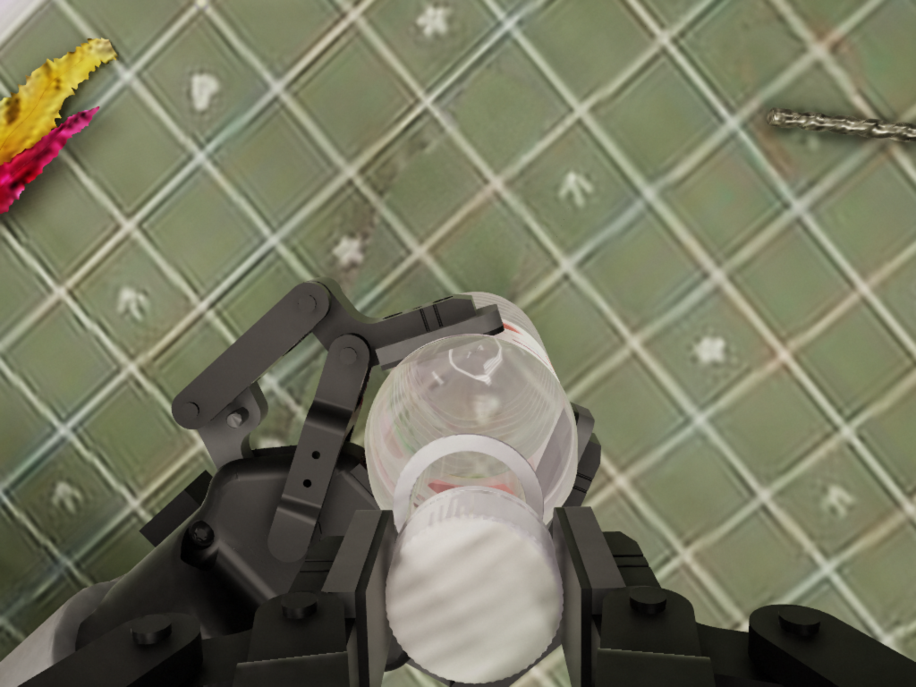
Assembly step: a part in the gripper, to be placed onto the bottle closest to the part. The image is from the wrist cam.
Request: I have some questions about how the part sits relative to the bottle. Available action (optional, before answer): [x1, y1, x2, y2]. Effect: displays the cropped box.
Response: [300, 337, 650, 687]
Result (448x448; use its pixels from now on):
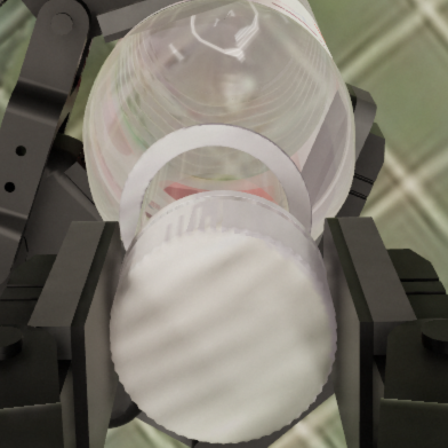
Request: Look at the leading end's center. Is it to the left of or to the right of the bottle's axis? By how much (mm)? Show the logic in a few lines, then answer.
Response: Leading end at x=223, y=290, bottle at x=215, y=218
Gap along the axis ≈ 23.9 mm
Pushed straight on, it lands at x=224, y=232
Its miss has a component of 9.6 px to the right
Scale that way ≈ 5.8 px/mm
Offset = 9.6 / 5.8 = 1.7 mm
Answer: right, 1.7 mm
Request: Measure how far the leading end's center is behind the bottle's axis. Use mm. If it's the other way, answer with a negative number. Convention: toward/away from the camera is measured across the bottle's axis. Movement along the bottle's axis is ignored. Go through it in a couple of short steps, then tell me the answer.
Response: Leading end at x=223, y=290, bottle at x=215, y=218
Gap along the axis ≈ 23.9 mm
Pushed straight on, it lands at x=224, y=232
Its miss has a component of 13.4 px away from the viewer
Scale that way ≈ 5.57 px/mm
Offset = 13.4 / 5.57 = 2.4 mm
Answer: 2.4
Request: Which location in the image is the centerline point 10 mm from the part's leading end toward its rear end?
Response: x=222, y=320
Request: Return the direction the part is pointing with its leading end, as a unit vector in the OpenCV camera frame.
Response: [0.02, -0.15, 0.99]
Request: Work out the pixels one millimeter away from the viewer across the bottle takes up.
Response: 5.6
